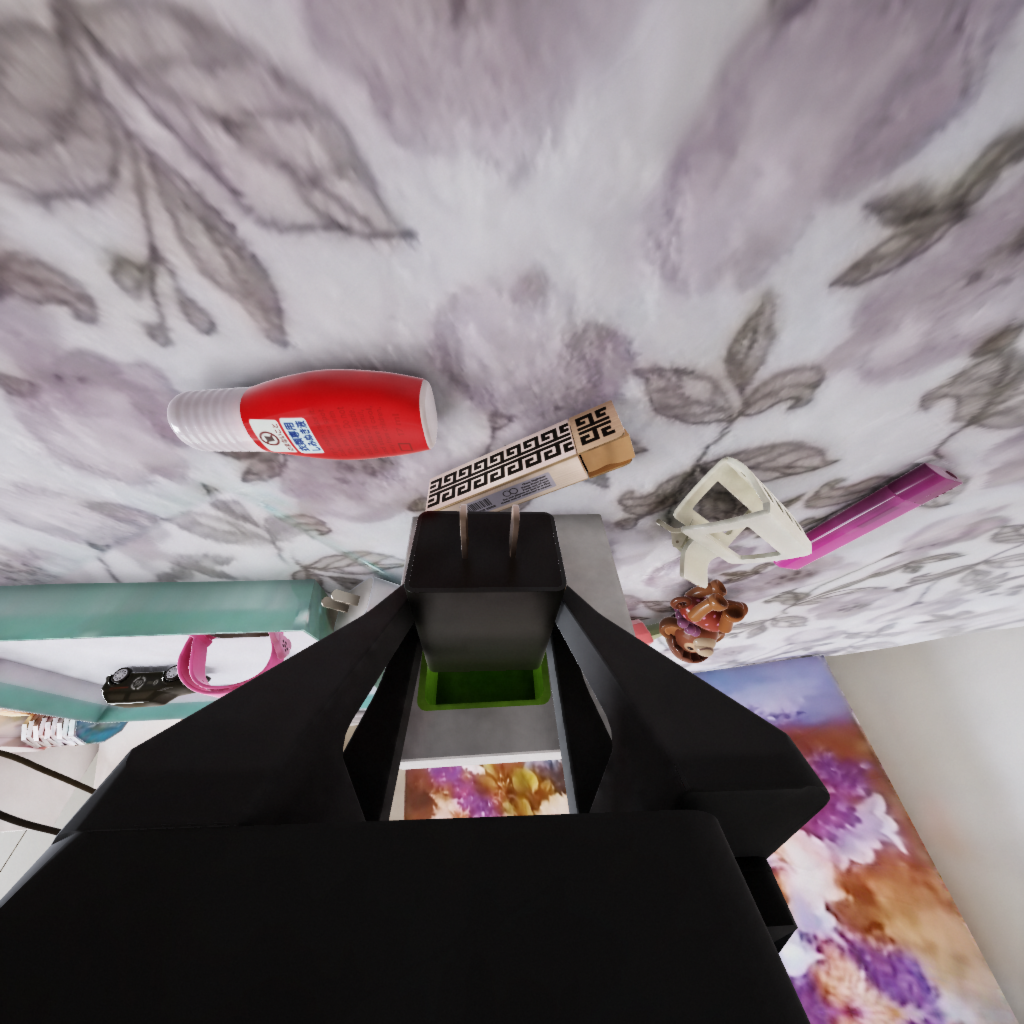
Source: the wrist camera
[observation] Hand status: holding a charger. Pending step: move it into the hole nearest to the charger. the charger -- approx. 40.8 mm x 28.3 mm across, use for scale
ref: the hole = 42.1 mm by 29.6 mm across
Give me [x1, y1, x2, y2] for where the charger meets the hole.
[280, 420, 640, 780]
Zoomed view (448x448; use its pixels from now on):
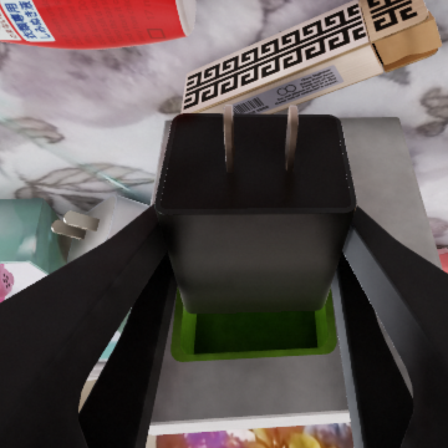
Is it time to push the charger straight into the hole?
No. Tilt the charger's rear end 6° to the near side, pivoting on its leading end. Move the charger 0.8 mm left and 7.8 mm to the near side. Then slide it straight in.
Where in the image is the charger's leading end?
(256,265)
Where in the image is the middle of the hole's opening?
(254,295)
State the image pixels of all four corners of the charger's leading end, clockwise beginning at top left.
(194,225), (317,223), (326,311), (182,315)
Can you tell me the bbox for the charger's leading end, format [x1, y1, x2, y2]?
[182, 223, 326, 315]
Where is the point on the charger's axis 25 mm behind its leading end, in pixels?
(256,222)
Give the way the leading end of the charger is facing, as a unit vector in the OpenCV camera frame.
[-0.06, 0.71, 0.70]
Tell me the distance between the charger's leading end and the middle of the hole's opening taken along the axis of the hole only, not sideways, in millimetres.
3.8
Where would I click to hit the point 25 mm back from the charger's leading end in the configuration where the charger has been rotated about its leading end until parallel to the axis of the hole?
(254,231)
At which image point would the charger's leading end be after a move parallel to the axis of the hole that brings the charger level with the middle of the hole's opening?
(256,269)
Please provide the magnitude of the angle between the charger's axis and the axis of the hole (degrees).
6
